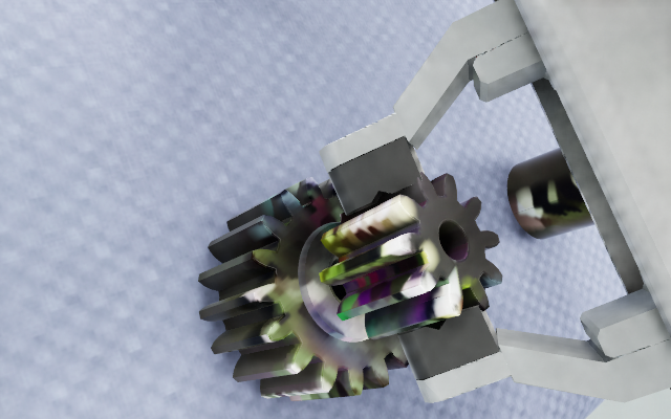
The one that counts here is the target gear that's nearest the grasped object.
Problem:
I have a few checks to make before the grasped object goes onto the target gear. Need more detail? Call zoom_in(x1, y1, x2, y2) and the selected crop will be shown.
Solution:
zoom_in(230, 130, 490, 390)
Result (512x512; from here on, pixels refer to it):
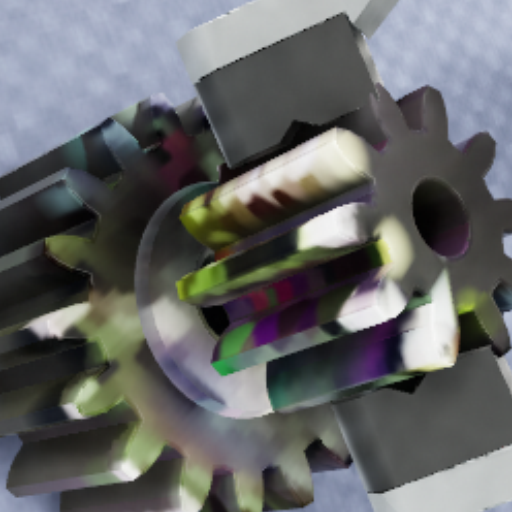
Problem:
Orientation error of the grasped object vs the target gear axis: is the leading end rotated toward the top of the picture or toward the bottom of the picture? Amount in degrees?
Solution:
down, 3 deg
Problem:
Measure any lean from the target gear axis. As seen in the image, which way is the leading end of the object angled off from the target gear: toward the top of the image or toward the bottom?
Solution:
bottom
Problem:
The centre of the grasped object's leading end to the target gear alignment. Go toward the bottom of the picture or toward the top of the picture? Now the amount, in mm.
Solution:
0.0 mm
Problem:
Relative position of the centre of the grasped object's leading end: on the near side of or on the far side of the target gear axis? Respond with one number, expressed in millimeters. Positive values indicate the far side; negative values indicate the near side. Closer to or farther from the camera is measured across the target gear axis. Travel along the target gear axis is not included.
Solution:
2.7
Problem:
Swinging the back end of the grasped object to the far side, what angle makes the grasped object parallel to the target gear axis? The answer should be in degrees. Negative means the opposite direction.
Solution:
-1
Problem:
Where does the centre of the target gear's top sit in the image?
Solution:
[243, 293]
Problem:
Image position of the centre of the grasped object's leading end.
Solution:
[278, 283]
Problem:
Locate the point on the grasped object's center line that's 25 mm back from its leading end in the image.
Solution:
[442, 218]
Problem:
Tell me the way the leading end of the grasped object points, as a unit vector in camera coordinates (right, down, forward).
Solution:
[-0.61, 0.33, 0.72]
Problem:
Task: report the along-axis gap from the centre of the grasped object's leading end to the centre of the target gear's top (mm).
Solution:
3.2 mm
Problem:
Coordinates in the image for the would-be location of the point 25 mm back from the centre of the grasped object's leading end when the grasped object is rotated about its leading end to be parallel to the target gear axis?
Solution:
[443, 232]
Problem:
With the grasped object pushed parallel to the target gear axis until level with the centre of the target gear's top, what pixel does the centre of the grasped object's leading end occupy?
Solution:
[260, 288]
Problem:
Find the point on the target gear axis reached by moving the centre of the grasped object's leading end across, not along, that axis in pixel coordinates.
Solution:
[261, 288]
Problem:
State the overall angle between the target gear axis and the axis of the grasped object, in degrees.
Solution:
4 deg
